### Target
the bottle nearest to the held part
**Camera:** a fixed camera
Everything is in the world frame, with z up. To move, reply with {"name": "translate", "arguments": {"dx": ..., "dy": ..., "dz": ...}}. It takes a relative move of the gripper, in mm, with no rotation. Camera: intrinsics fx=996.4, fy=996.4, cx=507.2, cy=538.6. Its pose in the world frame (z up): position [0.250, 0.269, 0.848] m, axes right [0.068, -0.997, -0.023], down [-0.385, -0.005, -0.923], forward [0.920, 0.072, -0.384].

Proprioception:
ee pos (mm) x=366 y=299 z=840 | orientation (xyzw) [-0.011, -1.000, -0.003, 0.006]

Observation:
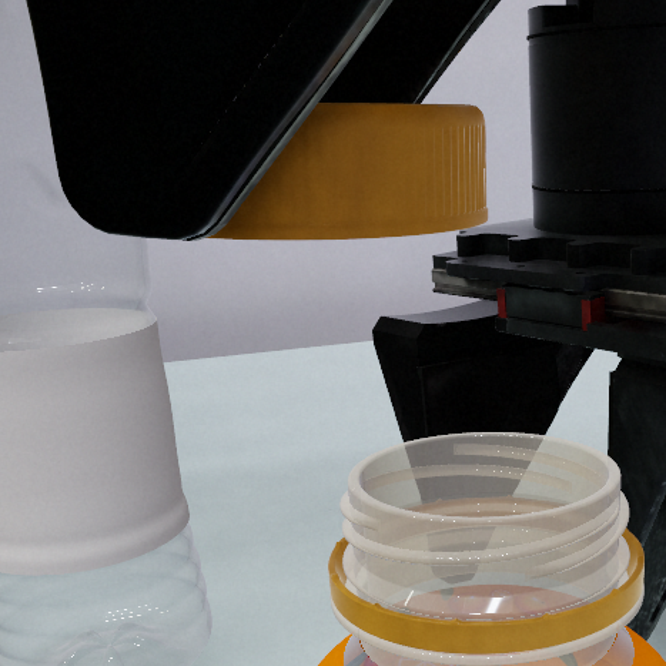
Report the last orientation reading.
[-0.011, -1.000, -0.003, 0.006]

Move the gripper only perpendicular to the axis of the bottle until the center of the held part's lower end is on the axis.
{"name": "translate", "arguments": {"dx": 0, "dy": -19, "dz": 0}}

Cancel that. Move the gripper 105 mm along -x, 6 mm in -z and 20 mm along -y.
{"name": "translate", "arguments": {"dx": -105, "dy": -20, "dz": -6}}
